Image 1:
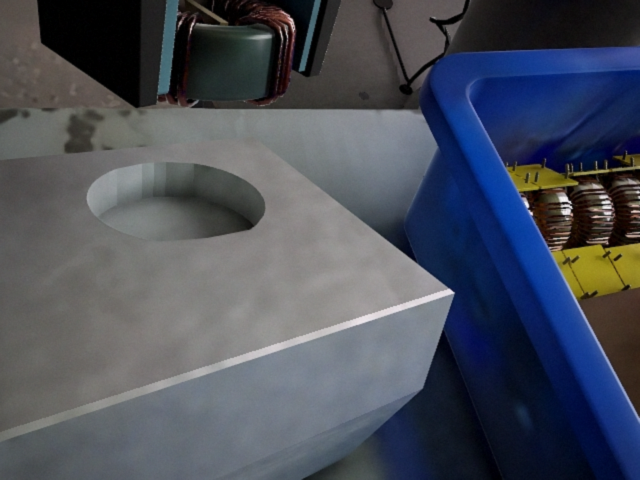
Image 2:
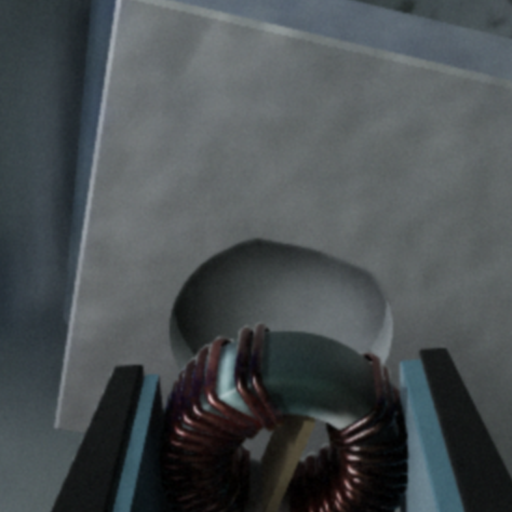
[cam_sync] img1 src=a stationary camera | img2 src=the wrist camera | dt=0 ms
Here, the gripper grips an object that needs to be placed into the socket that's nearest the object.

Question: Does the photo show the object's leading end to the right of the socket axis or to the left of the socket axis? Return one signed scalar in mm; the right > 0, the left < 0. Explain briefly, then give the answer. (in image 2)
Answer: Leading end at [284, 408], socket at [281, 334]
Gap along the axis ≈ 29.1 mm
Pushed straight in, it lands at [282, 310]
Its miss has a component of 1.1 px to the right
Scale that way ≈ 5.43 px/mm
Offset = 1.1 / 5.43 = 0.2 mm
Answer: 0.2
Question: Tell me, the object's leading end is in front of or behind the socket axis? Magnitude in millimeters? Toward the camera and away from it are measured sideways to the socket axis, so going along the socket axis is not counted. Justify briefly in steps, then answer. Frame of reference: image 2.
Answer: Image 2: leading end at [284, 408], socket at [281, 334]
Image 1: leading end at [200, 86], socket at [179, 197]
Let g be the gap along the axis, d the offset away from image 2's camera, and s the offset to the right in image 2
s ≈ 0.2 mm
In image 2 it looks 11.6 mm out along the axis: 0.55 g + 0.83 d = 11.6
In image 1 it looks 23.8 mm out along the axis: 0.89 g + 0.36 d - 0.29 s = 23.8
Solving: g = 28.9 mm, d = -5.2 mm
Answer: in front, 5.2 mm
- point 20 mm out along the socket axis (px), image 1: [183, 118]
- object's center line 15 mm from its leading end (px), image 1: [204, 12]
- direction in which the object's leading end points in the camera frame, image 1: [-0.15, 0.86, 0.50]
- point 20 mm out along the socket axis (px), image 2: [282, 400]
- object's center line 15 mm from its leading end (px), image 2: [286, 474]
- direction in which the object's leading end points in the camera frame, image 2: [-0.05, -0.52, 0.85]
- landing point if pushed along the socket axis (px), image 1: [193, 207]
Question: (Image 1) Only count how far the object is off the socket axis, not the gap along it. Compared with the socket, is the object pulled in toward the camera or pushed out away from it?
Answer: Pulled in
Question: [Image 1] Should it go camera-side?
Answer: No.
